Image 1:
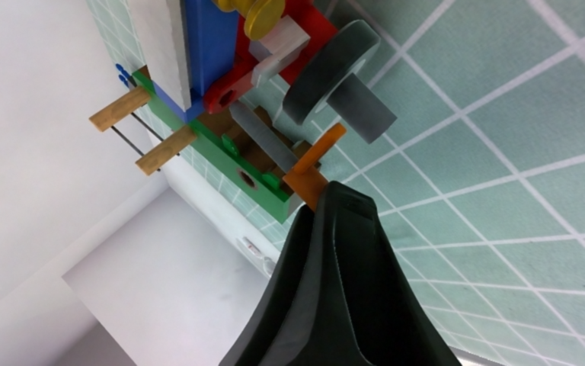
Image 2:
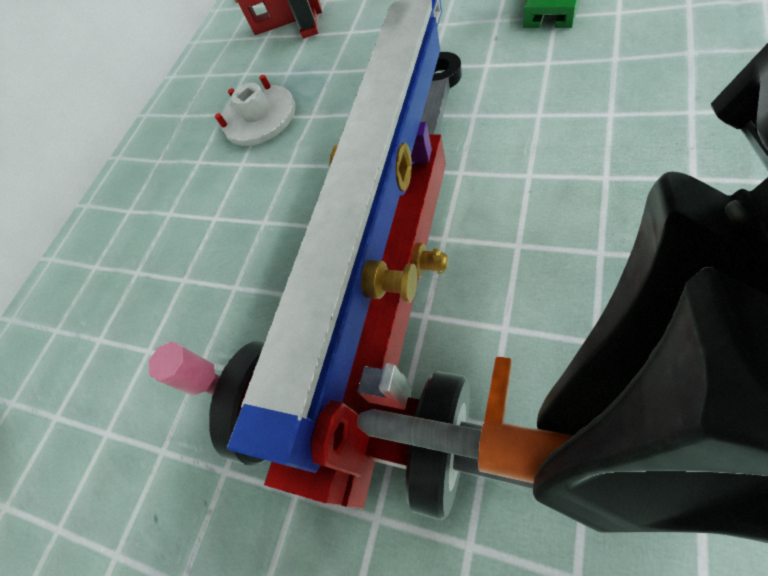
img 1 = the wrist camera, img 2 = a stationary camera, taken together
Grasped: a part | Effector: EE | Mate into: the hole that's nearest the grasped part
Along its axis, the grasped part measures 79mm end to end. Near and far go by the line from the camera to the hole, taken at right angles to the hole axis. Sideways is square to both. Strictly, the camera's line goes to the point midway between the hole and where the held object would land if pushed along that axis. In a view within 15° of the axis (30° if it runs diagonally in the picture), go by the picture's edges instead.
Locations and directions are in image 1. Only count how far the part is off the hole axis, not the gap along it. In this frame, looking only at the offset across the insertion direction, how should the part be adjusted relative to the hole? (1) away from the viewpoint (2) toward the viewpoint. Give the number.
1
